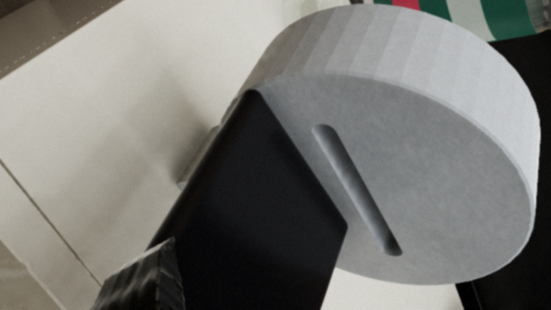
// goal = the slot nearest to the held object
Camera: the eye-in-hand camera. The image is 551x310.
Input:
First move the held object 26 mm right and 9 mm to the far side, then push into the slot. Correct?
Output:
Yes. It's already straight, so go ahead.
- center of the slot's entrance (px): (361, 196)
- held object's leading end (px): (302, 161)
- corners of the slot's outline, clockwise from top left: (308, 125), (331, 122), (405, 256), (384, 255)
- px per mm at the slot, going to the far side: 1.5
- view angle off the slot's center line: 54.3 deg
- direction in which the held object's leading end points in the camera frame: [0.33, -0.68, 0.65]
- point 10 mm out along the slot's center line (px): (353, 217)
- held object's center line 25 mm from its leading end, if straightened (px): (277, 214)
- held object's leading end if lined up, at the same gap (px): (359, 201)
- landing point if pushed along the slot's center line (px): (304, 157)
